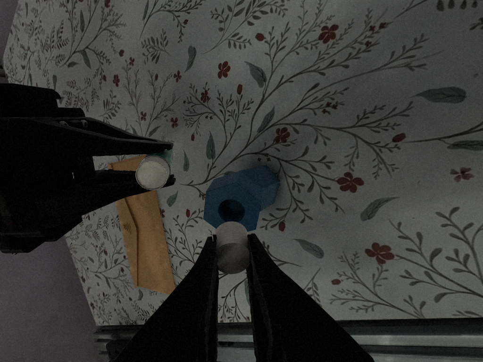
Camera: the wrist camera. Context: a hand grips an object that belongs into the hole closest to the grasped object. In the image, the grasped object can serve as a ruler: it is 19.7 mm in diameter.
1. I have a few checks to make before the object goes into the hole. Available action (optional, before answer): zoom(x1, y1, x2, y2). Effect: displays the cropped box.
zoom(170, 160, 290, 280)
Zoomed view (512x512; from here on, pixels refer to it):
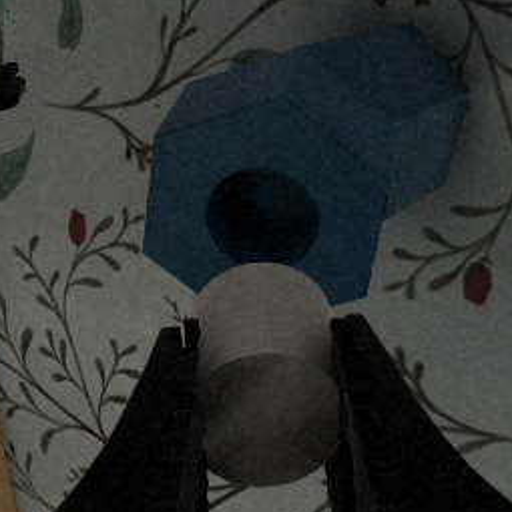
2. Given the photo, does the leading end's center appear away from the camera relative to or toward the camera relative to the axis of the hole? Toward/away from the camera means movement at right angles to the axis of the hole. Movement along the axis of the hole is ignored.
toward
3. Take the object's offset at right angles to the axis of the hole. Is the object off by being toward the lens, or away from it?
Toward the lens, 6.7 mm.
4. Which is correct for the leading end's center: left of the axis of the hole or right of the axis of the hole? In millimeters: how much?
4.4 mm right
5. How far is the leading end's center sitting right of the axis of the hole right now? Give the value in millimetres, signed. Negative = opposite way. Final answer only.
+4.4
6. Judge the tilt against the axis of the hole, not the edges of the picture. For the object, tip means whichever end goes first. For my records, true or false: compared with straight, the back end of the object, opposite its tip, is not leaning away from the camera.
True
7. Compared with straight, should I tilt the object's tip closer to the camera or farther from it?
Closer to the camera.
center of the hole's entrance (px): (262, 219)
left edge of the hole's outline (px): (206, 203)
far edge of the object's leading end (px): (244, 381)
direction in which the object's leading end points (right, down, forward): [-0.07, -0.35, 0.94]
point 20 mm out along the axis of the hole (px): (242, 281)
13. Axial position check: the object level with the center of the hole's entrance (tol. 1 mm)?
no
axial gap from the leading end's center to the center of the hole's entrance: 38.2 mm
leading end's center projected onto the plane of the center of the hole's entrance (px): (294, 194)
